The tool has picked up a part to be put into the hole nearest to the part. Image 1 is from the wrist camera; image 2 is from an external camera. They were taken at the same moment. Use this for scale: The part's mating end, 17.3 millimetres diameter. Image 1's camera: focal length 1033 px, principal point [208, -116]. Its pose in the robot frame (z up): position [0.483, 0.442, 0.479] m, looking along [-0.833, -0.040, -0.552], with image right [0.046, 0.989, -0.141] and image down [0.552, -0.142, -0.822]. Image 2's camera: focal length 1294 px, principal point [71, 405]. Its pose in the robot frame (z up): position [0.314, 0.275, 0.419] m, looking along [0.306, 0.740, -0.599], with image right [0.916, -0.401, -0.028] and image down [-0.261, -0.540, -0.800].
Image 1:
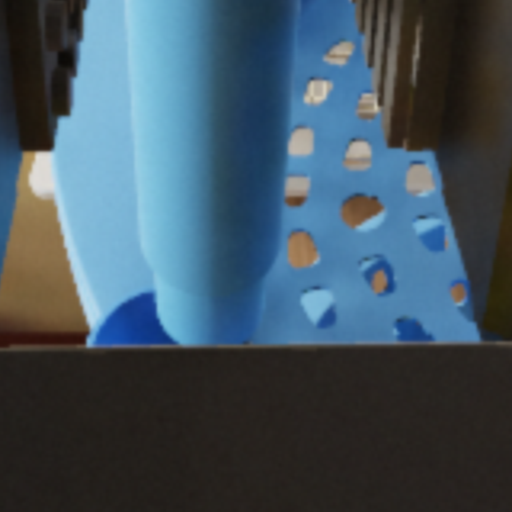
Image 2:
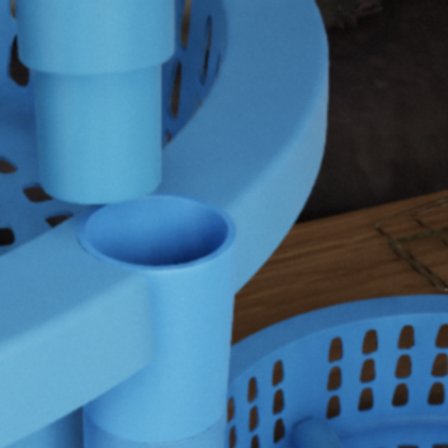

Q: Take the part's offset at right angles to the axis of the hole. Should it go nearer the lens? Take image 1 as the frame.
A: Yes
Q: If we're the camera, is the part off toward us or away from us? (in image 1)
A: away from us
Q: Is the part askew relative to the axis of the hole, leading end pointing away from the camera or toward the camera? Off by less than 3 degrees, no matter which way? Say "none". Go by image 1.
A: away
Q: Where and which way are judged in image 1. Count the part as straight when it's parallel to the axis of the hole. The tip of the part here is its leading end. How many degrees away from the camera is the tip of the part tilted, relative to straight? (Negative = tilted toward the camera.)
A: 4.1°
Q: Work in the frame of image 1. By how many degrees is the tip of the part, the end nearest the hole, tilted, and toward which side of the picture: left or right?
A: 7.4° to the left
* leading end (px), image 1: [210, 303]
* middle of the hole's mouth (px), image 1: [154, 346]
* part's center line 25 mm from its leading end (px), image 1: [211, 204]
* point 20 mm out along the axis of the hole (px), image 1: [131, 267]
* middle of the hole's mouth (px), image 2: [156, 229]
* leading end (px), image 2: [100, 184]
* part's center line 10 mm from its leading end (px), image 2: [98, 115]
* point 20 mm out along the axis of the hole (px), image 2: [157, 93]
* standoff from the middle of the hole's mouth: 3 mm
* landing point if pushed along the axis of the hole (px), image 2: [101, 205]
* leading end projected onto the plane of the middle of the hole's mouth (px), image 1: [213, 316]
